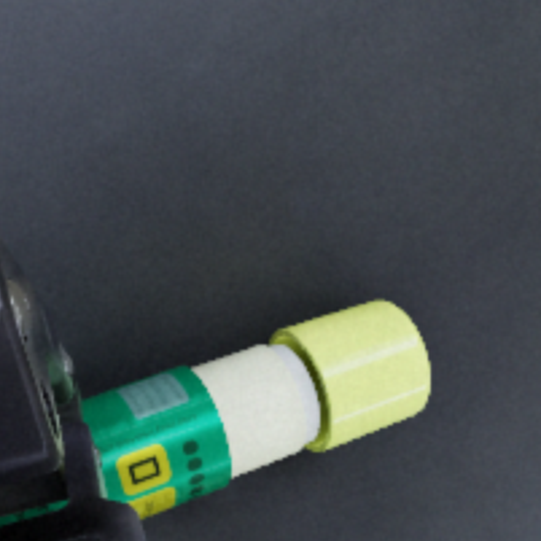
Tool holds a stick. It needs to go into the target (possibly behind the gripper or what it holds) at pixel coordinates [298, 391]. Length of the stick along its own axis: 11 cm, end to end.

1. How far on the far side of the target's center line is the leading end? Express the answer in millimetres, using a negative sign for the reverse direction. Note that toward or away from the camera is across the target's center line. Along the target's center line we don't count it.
1.6
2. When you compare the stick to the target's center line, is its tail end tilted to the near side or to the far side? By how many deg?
1 deg to the near side
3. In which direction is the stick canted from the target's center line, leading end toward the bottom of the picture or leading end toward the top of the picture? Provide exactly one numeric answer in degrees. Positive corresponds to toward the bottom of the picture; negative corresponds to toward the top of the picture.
-1
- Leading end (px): [294, 392]
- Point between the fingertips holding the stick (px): [52, 481]
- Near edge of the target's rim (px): [321, 383]
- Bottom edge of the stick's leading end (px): [311, 441]
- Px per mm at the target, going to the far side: 1.7
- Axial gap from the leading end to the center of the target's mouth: 0.4 mm
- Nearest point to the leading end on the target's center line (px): [296, 392]
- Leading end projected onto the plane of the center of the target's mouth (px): [295, 392]
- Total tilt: 1 deg
